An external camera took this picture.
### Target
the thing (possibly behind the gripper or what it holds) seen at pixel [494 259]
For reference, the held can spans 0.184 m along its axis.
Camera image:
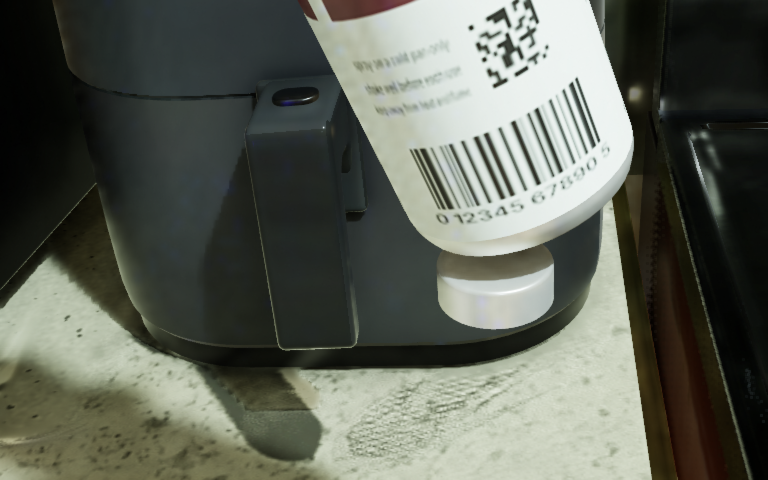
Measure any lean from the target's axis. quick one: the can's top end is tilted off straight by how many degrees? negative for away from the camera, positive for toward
+5°

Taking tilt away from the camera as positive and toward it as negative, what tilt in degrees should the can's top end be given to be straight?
+5°

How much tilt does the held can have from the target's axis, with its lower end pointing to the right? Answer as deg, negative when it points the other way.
19

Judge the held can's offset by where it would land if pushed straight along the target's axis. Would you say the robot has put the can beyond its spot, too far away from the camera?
Yes

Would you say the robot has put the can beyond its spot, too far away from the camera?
Yes

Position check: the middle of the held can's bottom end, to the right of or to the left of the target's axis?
Right

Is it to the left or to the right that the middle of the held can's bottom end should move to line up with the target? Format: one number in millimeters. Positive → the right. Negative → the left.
-7

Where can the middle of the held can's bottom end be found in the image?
[523, 186]

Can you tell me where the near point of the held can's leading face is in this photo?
[529, 251]

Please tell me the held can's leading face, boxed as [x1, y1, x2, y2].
[421, 122, 634, 259]

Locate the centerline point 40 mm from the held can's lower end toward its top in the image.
[458, 32]

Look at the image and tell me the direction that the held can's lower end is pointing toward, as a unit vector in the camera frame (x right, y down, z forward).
[0.41, 0.76, 0.50]

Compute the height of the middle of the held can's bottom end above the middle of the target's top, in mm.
11 mm

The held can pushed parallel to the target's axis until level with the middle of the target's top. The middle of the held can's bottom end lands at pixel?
[524, 228]

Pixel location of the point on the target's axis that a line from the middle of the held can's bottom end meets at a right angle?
[493, 215]

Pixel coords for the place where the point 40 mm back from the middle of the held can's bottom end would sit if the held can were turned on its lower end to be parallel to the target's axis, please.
[522, 14]

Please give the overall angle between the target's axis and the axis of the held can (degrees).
20°
